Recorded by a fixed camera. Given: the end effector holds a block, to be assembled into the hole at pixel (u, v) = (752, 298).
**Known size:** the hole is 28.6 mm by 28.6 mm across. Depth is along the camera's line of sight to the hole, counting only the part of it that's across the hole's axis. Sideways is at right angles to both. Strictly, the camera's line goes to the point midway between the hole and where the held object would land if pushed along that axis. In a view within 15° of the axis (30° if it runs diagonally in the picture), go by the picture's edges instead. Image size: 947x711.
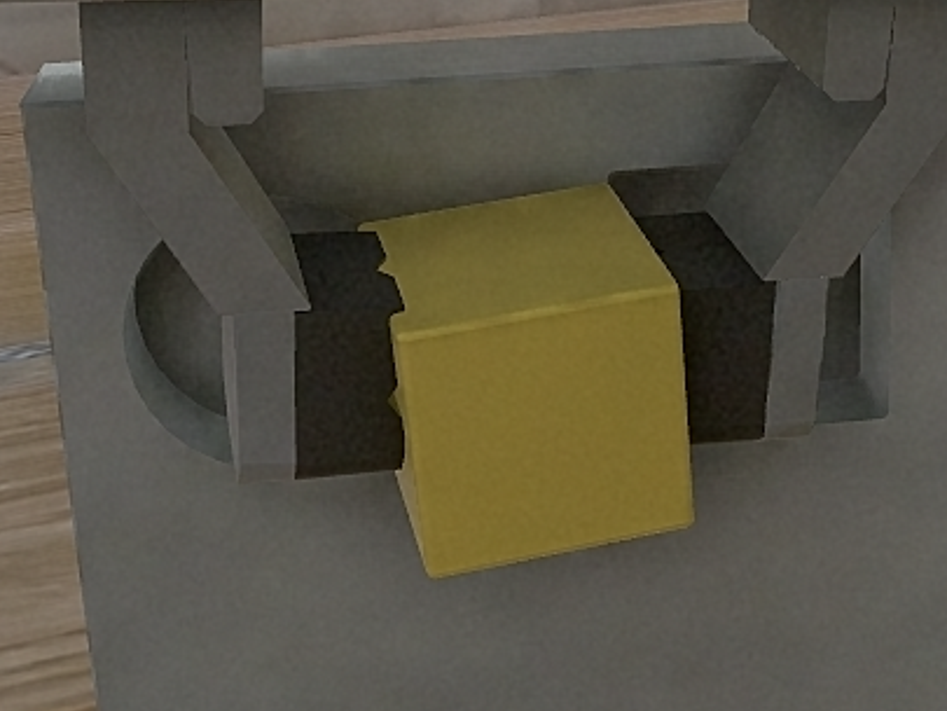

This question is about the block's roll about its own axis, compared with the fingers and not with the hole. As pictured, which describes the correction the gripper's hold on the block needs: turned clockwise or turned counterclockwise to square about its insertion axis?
It needs to be turned clockwise.
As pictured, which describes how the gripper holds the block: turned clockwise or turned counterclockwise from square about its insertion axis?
It's held turned counterclockwise from square.
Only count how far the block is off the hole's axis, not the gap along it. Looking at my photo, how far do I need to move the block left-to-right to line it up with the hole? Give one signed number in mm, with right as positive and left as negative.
+24 mm
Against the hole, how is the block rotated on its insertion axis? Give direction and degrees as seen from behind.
Anticlockwise 4°
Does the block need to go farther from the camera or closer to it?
Farther from the camera, by 10 mm.
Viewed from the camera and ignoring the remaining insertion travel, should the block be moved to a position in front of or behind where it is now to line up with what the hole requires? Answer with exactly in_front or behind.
behind
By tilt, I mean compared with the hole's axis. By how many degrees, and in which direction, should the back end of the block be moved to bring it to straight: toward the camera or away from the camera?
8°, toward the camera
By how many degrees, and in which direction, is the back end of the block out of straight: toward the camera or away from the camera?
8°, away from the camera
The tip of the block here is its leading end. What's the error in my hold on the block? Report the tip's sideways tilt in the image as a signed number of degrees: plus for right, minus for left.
-4°
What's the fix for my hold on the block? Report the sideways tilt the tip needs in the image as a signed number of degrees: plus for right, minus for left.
4°
